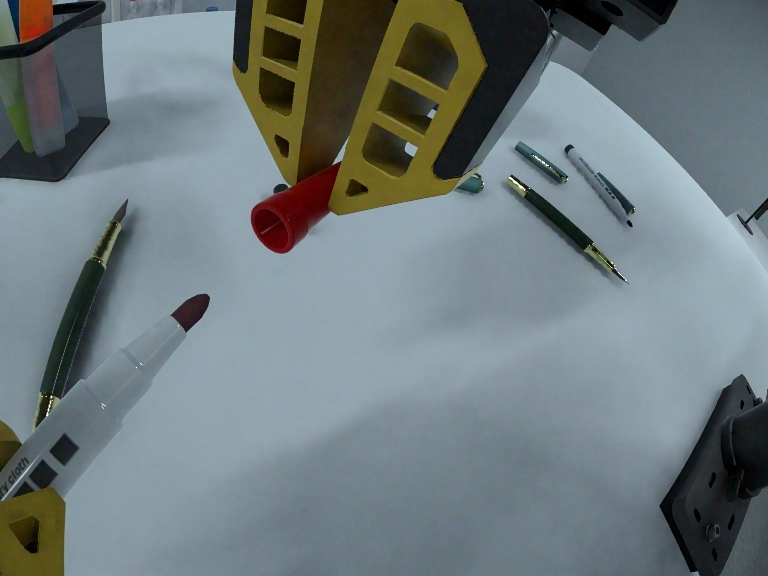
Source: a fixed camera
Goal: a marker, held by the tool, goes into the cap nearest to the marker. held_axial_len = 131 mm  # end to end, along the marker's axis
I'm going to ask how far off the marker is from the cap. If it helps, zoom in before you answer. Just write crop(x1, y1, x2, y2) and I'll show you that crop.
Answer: crop(70, 100, 410, 440)
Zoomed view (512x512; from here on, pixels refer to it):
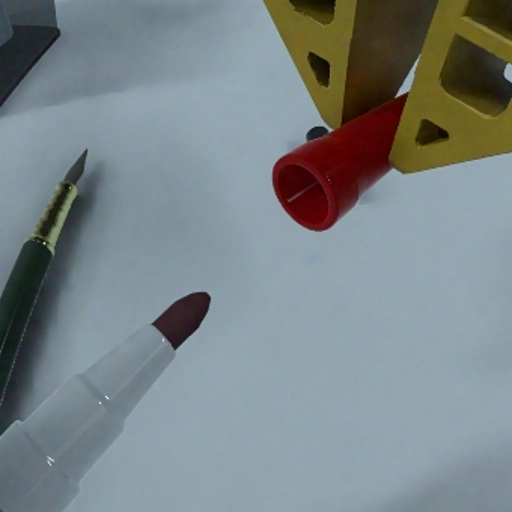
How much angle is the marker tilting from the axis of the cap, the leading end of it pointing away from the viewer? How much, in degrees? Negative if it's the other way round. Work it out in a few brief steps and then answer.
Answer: If it were straight, the marker would be seen about 67° from end-on
It's seen about 73° from end-on
Its tail end leans 73 - 67 = 6° away from the viewer, so its leading end points toward the viewer
So: -6
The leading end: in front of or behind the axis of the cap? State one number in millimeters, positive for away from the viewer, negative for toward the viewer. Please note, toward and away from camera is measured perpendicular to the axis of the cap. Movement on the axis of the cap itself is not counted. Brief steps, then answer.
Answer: Leading end at (208, 294), cap at (302, 195)
Gap along the axis ≈ 24.6 mm
Pushed straight in, it lands at (325, 201)
Its miss has a component of 15.1 px toward the viewer
Scale that way ≈ 3.82 px/mm
Offset = 15.1 / 3.82 = 4.0 mm
So: -4.0
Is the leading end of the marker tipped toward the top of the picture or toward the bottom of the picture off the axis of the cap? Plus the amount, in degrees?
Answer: Up, 3°
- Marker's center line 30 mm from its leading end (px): (44, 460)
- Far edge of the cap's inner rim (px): (287, 206)
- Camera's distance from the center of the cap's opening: 9.3 cm
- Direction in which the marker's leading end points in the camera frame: [0.51, -0.63, 0.58]
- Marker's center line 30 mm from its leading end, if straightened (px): (34, 452)
